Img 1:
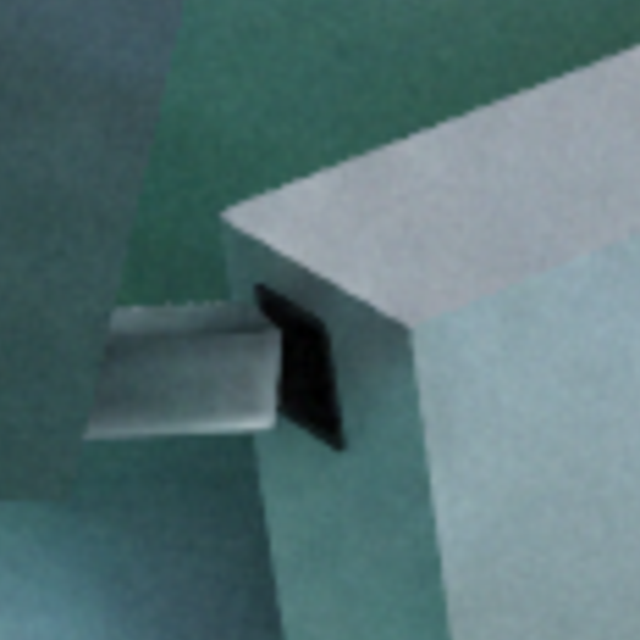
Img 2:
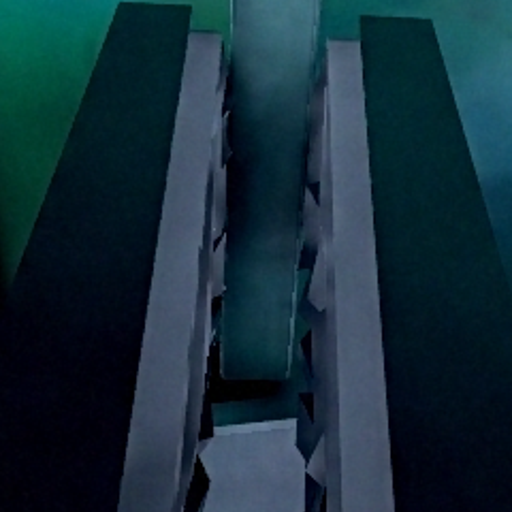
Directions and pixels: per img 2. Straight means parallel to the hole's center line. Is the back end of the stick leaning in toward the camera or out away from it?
toward

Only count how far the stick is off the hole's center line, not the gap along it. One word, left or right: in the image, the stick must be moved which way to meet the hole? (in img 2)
left

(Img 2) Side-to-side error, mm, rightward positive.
1.9 mm

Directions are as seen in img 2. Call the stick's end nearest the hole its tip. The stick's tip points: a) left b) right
a

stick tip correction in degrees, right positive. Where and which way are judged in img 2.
8

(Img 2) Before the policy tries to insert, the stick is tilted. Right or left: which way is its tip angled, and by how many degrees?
Left, 8 degrees
